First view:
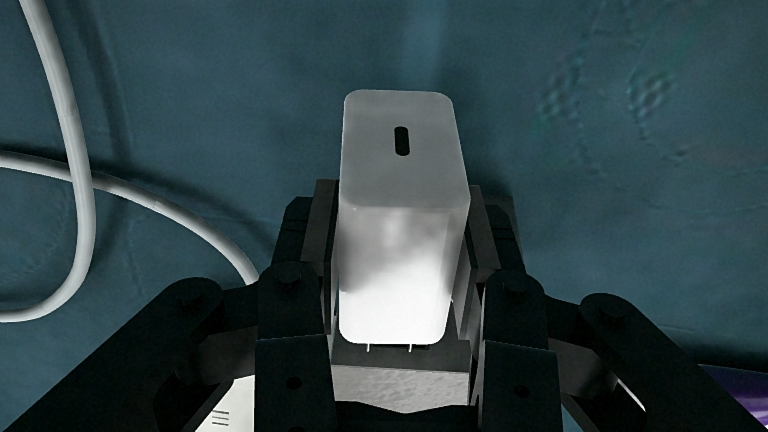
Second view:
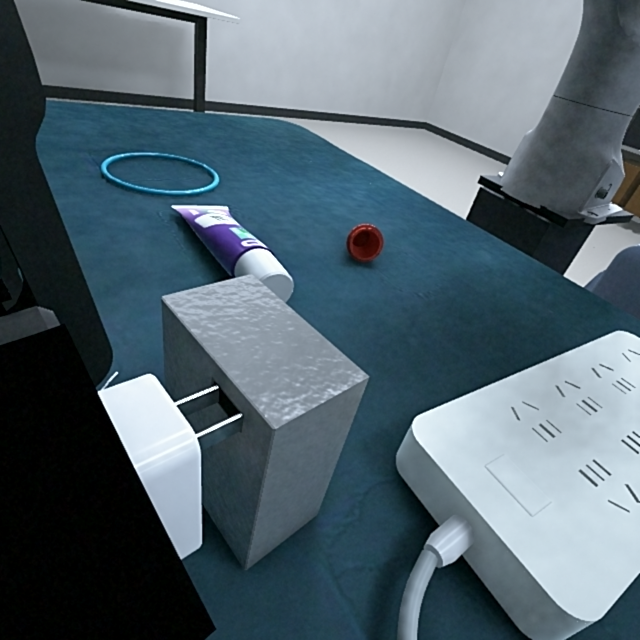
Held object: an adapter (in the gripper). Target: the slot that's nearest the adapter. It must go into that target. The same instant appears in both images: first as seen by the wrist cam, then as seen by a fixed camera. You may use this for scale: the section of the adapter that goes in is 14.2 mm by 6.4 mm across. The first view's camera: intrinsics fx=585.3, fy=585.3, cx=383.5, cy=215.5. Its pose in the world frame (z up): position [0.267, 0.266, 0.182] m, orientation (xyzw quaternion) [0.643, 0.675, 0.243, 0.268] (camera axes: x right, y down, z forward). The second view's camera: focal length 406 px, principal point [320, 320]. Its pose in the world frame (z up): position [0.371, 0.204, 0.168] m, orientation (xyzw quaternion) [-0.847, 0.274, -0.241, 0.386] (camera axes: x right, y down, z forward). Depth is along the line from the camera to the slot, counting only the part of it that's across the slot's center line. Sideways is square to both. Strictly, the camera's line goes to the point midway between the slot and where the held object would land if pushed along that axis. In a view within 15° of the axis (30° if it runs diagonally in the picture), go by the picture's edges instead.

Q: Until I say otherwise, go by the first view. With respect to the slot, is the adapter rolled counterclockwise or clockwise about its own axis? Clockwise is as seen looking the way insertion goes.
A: counterclockwise
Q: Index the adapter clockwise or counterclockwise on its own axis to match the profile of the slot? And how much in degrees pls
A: clockwise, 4°
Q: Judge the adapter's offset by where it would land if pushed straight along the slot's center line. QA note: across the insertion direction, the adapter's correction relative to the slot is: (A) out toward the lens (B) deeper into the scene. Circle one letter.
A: B
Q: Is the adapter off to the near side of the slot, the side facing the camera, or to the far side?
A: near
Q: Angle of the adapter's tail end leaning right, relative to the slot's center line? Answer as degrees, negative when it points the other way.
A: 1
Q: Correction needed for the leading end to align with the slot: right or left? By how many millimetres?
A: right, 4 mm
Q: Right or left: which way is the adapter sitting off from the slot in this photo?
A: left
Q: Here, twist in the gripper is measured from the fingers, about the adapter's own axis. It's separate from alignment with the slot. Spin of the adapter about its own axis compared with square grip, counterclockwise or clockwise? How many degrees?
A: counterclockwise, 2°
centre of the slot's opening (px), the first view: [401, 337]
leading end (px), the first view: [388, 344]
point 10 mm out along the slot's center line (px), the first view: [403, 317]
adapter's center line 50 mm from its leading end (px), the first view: [399, 225]
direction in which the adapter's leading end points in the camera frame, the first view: [-0.05, 0.74, 0.67]
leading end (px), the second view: [229, 406]
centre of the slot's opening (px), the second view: [226, 404]
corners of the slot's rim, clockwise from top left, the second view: [213, 380], [241, 413], [239, 429], [212, 396]
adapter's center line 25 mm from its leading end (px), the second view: [139, 447]
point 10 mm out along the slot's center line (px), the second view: [195, 418]
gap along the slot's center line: 2 mm
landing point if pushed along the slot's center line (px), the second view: [234, 404]
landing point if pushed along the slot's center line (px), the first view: [388, 347]
